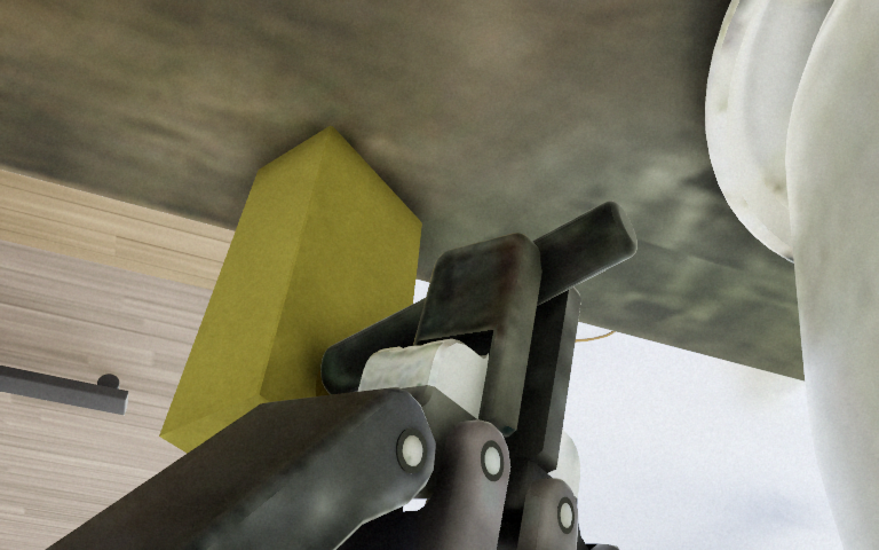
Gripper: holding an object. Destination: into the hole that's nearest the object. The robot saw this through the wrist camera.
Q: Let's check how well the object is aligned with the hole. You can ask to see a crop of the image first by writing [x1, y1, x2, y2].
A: [260, 290, 420, 450]
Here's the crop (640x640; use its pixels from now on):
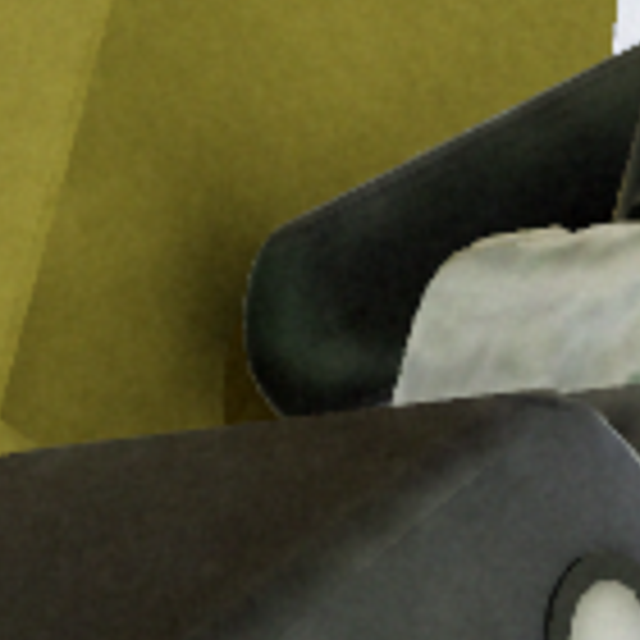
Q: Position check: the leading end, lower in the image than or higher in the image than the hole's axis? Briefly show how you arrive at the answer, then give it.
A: Leading end at (290, 340), hole at (305, 412)
Gap along the axis ≈ 1.1 mm
Pushed straight in, it lands at (275, 346)
Its miss has a component of 72.8 px toward the top of the picture
Scale that way ≈ 18.06 px/mm
Offset = 72.8 / 18.06 = 4.0 mm
So: Higher
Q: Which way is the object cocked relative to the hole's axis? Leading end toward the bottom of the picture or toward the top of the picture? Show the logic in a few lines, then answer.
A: Leading end at (290, 340)
20 mm back along its center line: (568, 198)
If it were straight, that would be at (577, 220)
The difference has a component of 23.6 px toward the top of the picture
At about 19.1 px/mm, that's 23.6 / 19.1 = 1.2 mm
Its tail end leans asin(1.2 / 20) = 3° that way, so its leading end points toward the bottom of the picture
So: Down
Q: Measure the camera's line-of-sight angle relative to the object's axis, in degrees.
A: 54
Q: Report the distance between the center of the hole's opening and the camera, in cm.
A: 16.8 cm
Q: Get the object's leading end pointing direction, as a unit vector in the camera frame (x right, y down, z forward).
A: [-0.79, 0.43, 0.43]
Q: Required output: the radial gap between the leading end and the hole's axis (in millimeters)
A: 4.0
